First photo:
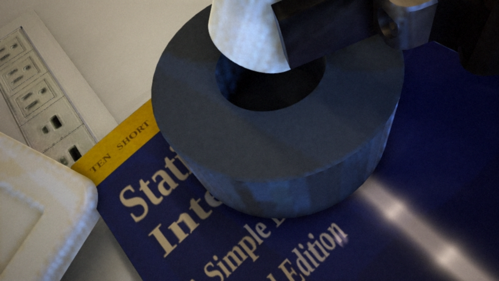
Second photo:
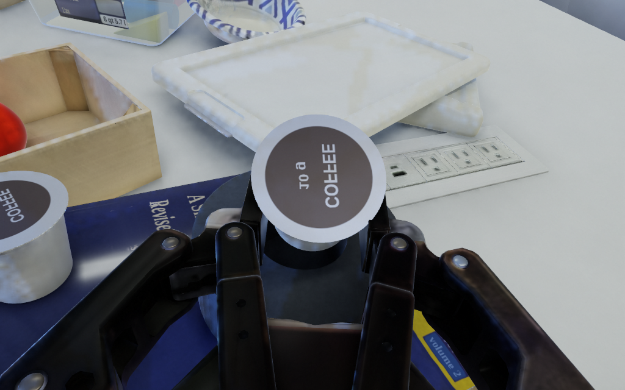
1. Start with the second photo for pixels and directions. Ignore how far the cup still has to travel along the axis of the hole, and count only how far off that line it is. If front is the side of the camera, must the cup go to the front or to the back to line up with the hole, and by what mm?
To the front, 2.3 mm.
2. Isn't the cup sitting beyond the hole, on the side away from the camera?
Yes
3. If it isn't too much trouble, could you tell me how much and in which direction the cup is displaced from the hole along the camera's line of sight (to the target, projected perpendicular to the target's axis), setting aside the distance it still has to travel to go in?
2.3 mm away from the camera
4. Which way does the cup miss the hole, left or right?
right
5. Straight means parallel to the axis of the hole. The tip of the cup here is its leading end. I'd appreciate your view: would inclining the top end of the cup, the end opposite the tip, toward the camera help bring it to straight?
No
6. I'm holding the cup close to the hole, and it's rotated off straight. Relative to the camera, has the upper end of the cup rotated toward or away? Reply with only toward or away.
toward
